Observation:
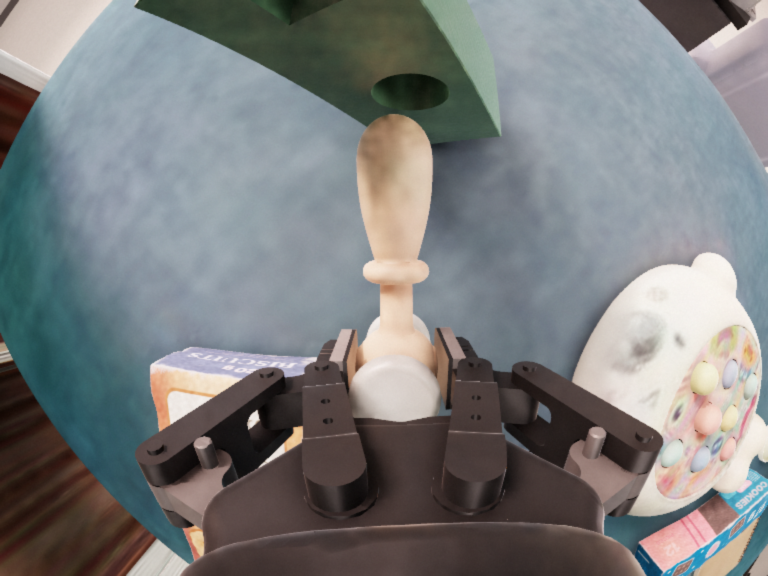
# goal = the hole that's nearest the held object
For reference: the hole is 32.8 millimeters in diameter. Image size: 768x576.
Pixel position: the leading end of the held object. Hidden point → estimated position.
(393, 115)
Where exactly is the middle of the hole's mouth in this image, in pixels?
(410, 93)
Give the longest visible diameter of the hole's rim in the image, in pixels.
78
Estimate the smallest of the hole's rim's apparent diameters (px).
37
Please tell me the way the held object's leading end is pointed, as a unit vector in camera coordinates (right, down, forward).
[-0.01, -0.98, -0.19]
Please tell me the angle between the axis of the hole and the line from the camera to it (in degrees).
60.4
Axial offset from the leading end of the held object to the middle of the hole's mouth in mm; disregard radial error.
9.4 mm
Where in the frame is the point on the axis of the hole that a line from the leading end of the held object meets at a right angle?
(410, 112)
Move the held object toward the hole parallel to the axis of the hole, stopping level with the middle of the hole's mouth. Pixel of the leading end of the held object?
(393, 96)
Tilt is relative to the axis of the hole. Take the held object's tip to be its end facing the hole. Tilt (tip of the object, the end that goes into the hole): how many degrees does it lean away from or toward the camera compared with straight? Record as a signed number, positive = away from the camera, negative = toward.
-8.3°
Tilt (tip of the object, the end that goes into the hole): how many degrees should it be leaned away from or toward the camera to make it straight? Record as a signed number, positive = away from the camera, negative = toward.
8.3°
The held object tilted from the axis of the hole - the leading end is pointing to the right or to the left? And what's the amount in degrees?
1.2 degrees left
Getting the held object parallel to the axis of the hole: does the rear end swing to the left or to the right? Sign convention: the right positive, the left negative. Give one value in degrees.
-1.2
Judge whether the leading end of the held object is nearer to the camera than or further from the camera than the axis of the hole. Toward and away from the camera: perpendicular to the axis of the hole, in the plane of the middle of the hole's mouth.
Further
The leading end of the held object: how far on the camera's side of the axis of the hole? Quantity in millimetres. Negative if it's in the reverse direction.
-2.9
